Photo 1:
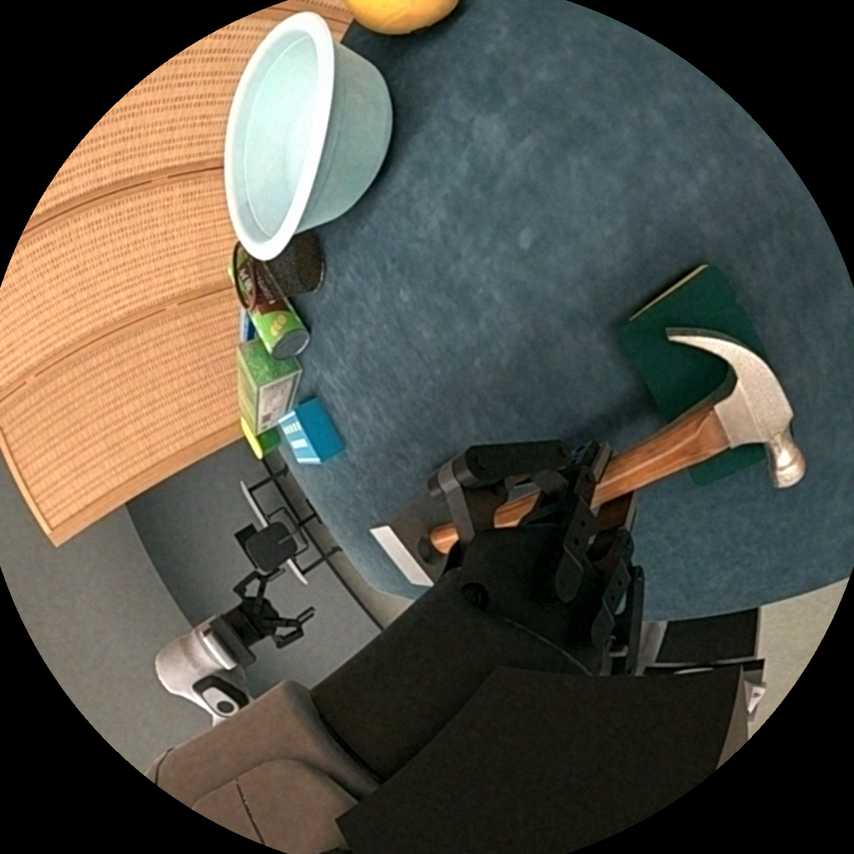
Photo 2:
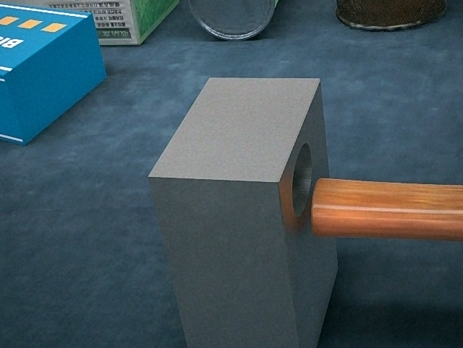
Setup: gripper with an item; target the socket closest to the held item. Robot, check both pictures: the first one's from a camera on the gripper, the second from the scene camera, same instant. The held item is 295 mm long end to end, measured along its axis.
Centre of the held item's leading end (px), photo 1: [440, 540]
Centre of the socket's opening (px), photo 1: [430, 550]
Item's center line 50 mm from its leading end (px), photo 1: [470, 531]
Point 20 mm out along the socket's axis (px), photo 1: [441, 549]
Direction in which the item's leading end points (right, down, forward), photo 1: [-0.47, 0.45, 0.76]
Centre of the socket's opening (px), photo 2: [302, 179]
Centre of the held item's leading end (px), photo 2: [314, 207]
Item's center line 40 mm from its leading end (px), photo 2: [416, 210]
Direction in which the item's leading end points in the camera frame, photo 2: [-0.98, -0.03, 0.21]
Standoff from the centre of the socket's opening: 4 mm
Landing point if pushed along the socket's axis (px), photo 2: [306, 206]
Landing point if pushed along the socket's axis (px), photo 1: [438, 540]

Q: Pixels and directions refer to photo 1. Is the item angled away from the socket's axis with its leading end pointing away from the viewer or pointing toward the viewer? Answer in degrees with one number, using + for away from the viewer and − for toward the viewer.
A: 1

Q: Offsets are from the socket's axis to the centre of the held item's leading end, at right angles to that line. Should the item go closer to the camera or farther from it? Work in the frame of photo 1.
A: Closer

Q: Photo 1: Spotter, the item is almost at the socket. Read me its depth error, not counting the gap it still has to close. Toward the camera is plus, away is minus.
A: -11 mm

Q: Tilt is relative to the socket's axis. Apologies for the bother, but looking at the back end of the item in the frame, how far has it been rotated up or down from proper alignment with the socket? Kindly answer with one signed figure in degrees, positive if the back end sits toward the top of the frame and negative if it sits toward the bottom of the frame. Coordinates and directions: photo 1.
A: +5°

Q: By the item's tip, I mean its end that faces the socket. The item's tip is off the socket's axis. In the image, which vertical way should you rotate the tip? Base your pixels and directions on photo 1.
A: Up

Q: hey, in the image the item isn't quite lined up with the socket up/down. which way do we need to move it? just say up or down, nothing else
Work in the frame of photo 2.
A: up
